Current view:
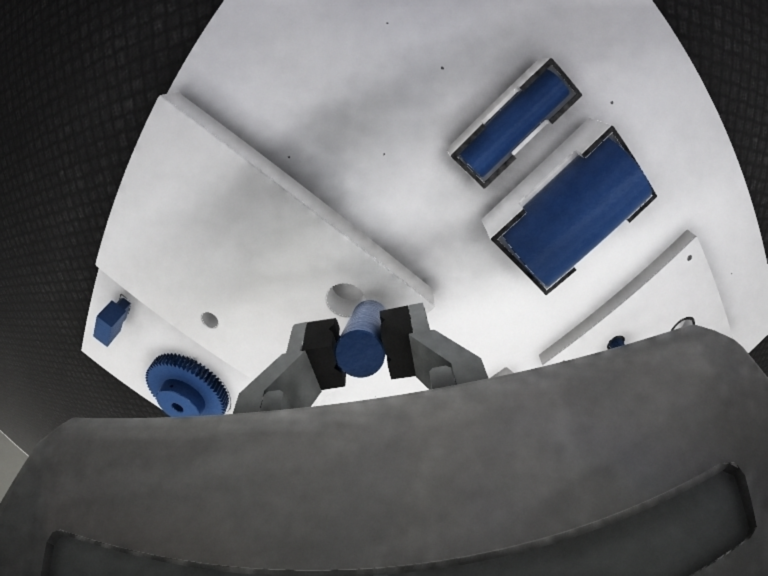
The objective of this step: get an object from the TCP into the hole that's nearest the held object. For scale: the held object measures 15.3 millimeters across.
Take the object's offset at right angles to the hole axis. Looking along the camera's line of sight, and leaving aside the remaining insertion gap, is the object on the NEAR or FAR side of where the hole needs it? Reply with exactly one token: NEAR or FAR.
FAR
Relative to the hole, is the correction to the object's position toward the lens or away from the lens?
Toward the lens
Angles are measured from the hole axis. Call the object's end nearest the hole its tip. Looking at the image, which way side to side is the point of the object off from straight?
Right
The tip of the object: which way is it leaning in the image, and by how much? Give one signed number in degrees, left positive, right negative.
-3°
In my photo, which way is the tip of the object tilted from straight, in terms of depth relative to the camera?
Away from the camera
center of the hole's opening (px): (345, 301)
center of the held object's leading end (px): (370, 317)
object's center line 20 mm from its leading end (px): (366, 329)
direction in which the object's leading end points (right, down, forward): [0.03, -0.15, 0.99]
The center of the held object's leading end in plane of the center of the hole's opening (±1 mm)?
no
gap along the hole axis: 6.9 mm
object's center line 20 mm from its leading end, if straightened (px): (366, 348)
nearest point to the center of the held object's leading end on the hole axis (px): (343, 310)
